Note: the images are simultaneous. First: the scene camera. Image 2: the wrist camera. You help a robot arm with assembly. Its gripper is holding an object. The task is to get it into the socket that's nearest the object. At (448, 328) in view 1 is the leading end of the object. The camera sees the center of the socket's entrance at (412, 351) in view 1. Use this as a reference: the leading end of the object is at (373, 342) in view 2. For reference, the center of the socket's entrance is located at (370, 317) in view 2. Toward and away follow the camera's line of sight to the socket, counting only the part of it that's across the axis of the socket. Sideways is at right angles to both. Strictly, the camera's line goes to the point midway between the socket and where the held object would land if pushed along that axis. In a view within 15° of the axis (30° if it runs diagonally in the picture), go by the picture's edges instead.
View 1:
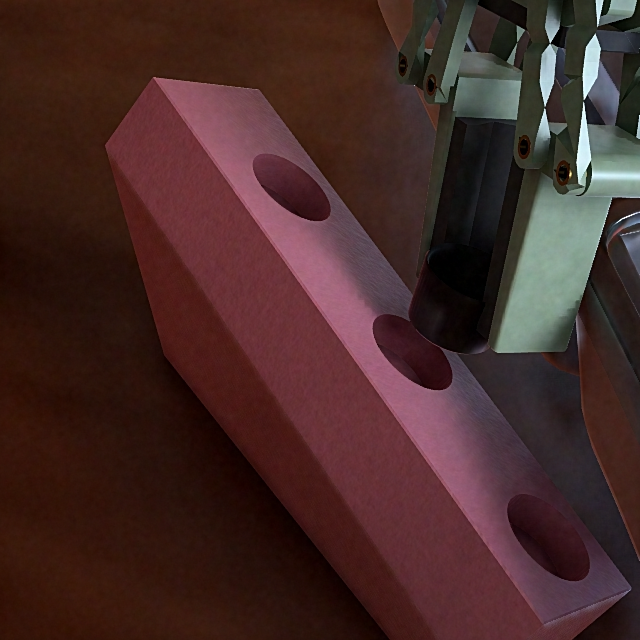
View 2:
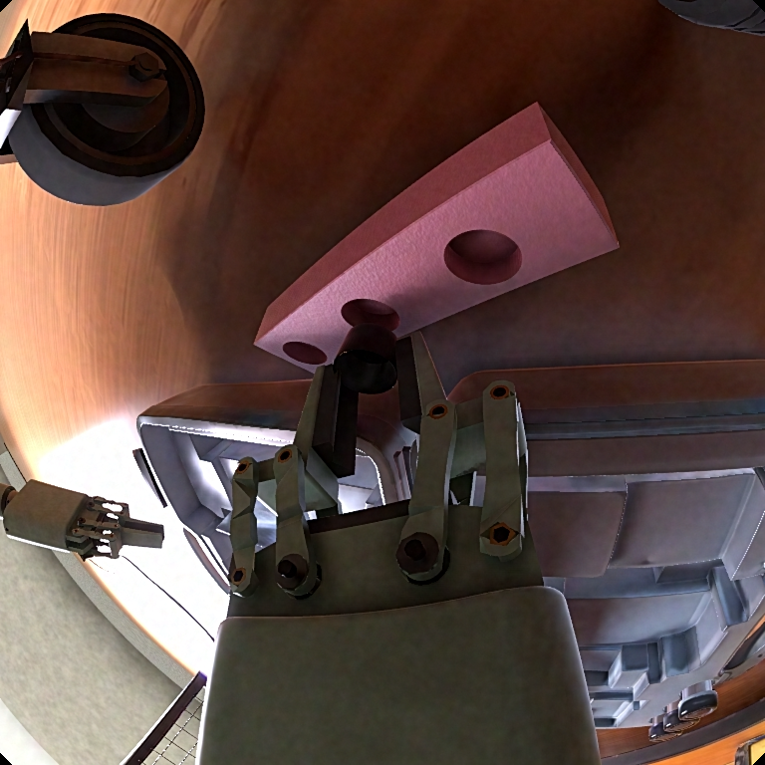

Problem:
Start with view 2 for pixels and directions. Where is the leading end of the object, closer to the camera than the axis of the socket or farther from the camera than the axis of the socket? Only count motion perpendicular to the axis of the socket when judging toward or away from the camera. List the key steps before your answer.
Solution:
View 2: leading end at (373, 342), socket at (370, 317)
View 1: leading end at (448, 328), socket at (412, 351)
Let g be the gap along the axis, d the offset away from view 2's camera, and s the offset to the right in view 2
s ≈ 3.8 mm
In view 2 it looks 11.1 mm out along the axis: 0.84 g + 0.54 d - 0.01 s = 11.1
In view 1 it looks 2.9 mm across the axis (right is positive): 0.98 d - 0.17 s = 2.9
Solving: g = 10.9 mm, d = 3.6 mm
=> Farther
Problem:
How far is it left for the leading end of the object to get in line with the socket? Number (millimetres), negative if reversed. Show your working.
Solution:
Leading end at (373, 342), socket at (370, 317)
Gap along the axis ≈ 10.8 mm
Pushed straight in, it lands at (377, 322)
Its miss has a component of 8.1 px right
Scale that way ≈ 2.12 px/mm
Offset = 8.1 / 2.12 = 3.8 mm
=> 3.8
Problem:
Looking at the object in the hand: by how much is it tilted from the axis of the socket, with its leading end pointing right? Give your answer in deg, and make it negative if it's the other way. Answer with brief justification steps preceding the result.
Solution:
Leading end at (373, 342)
10 mm back along its center line: (369, 357)
If it were straight, that would be at (368, 361)
The difference has a component of 0.8 px left
At about 2.24 px/mm, that's 0.8 / 2.24 = 0.4 mm
Its rear end leans asin(0.4 / 10) = 2° that way, so its leading end points right
=> 2
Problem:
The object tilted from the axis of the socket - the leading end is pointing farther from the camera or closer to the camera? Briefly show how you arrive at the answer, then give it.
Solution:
Leading end at (373, 342)
10 mm back along its center line: (369, 357)
If it were straight, that would be at (368, 361)
The difference has a component of 2.8 px closer to the camera
At about 1.0 px/mm, that's 2.8 / 1.0 = 2.8 mm
Its rear end leans asin(2.8 / 10) = 16° that way, so its leading end points farther from the camera
=> Farther
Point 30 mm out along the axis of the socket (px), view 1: (479, 280)
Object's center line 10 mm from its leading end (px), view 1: (462, 300)
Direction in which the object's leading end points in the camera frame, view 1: [-0.32, 0.79, 0.53]
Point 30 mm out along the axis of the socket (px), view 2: (357, 374)
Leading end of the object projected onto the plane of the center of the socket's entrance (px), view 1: (425, 353)
